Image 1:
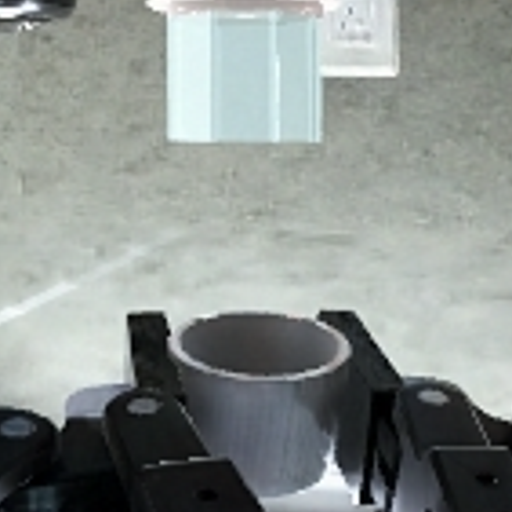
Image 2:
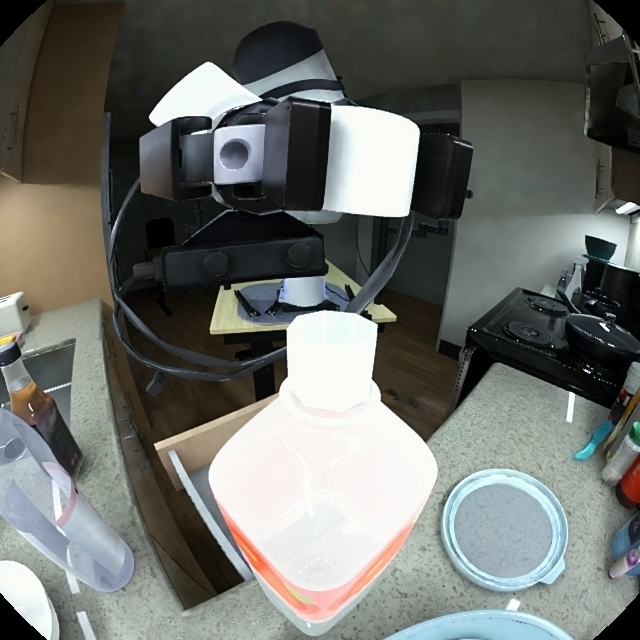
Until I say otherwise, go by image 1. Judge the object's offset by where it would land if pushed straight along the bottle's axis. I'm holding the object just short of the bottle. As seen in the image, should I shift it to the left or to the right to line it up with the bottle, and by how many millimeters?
To the left, 3 mm

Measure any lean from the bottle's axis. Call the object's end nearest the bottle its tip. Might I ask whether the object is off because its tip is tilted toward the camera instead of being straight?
Yes

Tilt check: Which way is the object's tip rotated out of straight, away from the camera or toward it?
The tip is rotated 9° toward the camera.

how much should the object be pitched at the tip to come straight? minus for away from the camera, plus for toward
-9°

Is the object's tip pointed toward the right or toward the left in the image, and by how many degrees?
Toward the right, 2°
